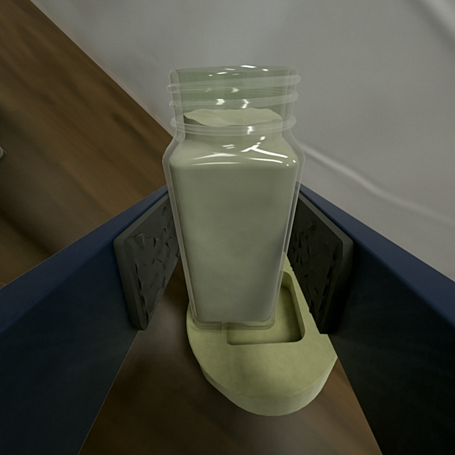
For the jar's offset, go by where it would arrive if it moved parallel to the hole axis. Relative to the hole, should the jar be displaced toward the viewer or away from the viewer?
Toward the viewer
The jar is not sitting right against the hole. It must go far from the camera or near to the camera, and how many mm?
Near to the camera, by 4.5 mm.
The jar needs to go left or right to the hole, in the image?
Right
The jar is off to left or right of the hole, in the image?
Left
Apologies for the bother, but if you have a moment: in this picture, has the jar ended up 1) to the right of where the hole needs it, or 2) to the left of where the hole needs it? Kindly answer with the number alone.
2
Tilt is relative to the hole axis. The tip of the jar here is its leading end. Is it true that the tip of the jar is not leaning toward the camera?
No
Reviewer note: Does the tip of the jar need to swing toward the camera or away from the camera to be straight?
The tip needs to swing 5° away from the camera.
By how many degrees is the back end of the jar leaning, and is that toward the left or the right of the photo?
9°, toward the right.
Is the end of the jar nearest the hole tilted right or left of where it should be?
left
